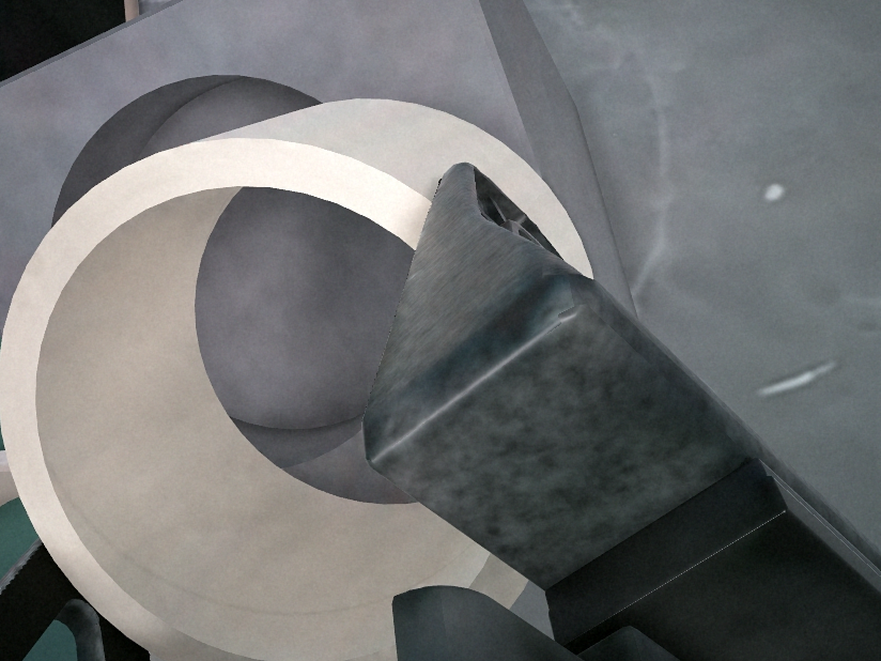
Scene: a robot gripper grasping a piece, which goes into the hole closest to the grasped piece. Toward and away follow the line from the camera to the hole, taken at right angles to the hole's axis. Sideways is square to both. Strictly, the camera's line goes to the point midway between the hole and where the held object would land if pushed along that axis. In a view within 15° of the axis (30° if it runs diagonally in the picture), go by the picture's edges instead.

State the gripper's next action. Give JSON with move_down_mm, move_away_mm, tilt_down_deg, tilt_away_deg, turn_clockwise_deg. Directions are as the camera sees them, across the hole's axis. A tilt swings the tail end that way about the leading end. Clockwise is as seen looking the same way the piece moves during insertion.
{"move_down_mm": -21.6, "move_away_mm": 31.1, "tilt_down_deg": -3, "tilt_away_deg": -3, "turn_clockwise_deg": 0}

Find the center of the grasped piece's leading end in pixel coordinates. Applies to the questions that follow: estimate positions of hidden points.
(371, 327)

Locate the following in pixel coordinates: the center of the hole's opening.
(228, 280)

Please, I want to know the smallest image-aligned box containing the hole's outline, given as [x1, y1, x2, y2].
[49, 74, 424, 471]

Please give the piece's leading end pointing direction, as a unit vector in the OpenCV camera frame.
[0.28, -0.30, 0.91]

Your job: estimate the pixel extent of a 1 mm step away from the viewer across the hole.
4.4

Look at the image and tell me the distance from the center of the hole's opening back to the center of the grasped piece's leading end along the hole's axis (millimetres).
29

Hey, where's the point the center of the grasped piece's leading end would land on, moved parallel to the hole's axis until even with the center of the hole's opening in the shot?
(405, 300)
